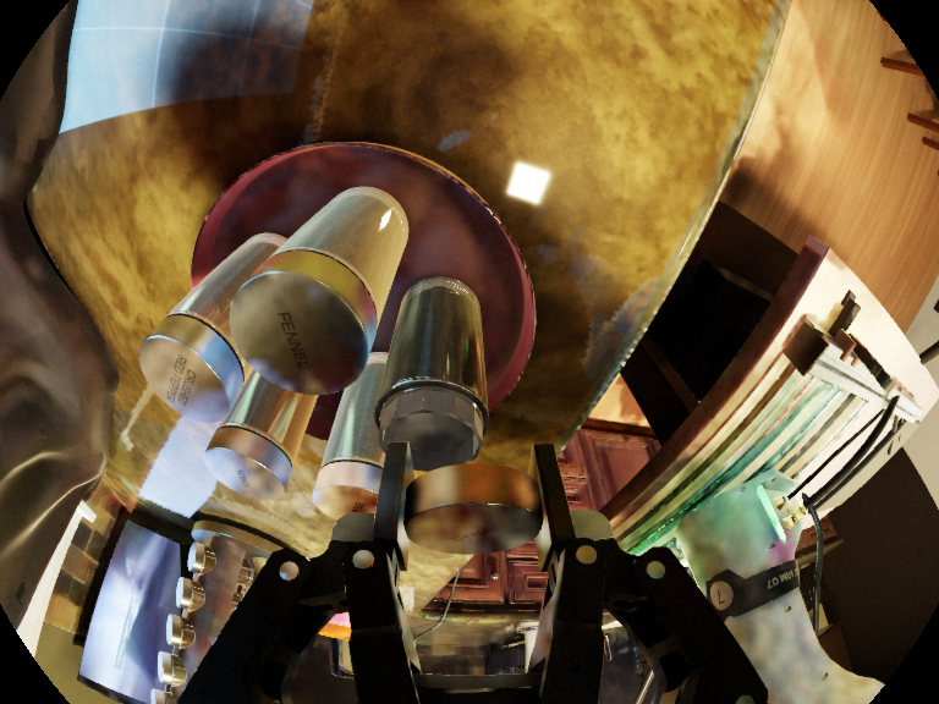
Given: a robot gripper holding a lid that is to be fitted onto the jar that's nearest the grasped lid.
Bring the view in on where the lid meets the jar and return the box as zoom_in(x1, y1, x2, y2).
zoom_in(310, 340, 620, 650)
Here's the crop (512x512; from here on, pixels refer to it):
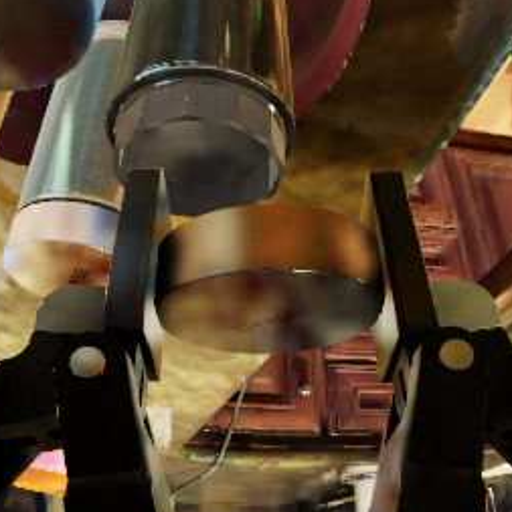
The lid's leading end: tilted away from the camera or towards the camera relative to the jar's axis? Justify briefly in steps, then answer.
If it were straight, the lid would be seen about 61° from end-on
It's seen about 63° from end-on
Its back end leans 63 - 61 = 2° away from the camera, so its leading end points towards the camera
Final answer: towards
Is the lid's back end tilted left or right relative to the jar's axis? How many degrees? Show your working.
Leading end at [268, 260]
10 mm back along its center line: [270, 306]
If it were straight, that would be at [269, 306]
The difference has a component of 1.0 px right
At about 5.38 px/mm, that's 1.0 / 5.38 = 0.2 mm
Its back end leans asin(0.2 / 10) = 1° that way, so its leading end points left
Final answer: 1 deg right
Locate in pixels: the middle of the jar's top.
[197, 173]
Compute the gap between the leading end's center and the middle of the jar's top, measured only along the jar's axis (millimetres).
20.7
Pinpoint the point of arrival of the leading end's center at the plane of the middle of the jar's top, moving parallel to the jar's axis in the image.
[266, 177]
